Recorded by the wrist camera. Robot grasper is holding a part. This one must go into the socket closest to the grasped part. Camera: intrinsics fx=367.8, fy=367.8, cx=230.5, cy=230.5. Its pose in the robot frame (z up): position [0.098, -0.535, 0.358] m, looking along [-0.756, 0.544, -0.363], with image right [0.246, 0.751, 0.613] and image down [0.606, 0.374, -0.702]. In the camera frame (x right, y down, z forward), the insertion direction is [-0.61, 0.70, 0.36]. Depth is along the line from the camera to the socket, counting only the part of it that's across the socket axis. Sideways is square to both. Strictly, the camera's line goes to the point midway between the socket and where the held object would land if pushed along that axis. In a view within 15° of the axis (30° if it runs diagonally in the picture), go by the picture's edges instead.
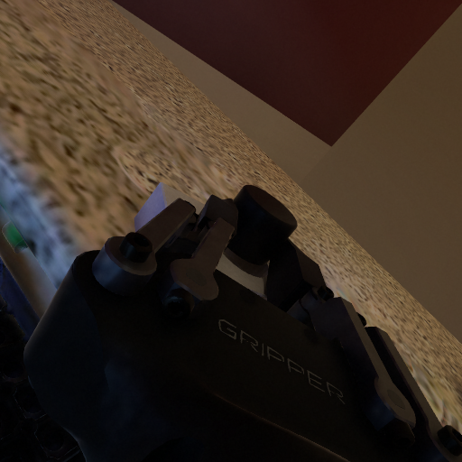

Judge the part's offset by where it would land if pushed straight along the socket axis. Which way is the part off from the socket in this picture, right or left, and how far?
Left, 1.6 mm
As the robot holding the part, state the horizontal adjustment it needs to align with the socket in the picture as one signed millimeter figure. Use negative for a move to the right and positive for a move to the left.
-1.6 mm
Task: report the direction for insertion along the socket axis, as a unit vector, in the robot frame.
[0.00, 0.00, -1.00]
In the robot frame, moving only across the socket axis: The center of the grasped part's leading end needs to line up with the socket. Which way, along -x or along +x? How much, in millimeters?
2.4 mm +x
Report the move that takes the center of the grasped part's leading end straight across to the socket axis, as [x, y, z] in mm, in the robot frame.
[2.4, 0.1, 0.0]
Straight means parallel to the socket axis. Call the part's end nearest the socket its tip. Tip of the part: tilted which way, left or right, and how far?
4° to the right
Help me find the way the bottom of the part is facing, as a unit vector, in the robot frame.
[0.03, 0.05, -1.00]
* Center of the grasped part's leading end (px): x=241, y=242
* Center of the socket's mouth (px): x=240, y=249
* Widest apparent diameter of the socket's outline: 74 px
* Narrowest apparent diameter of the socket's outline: 28 px
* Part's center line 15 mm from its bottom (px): x=260, y=219
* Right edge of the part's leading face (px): x=267, y=262
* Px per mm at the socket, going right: 2.1
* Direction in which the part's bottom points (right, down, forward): [-0.56, 0.74, 0.37]
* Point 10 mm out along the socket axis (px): x=253, y=234
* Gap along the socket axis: 2.3 mm
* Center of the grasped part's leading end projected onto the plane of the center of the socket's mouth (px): x=238, y=245
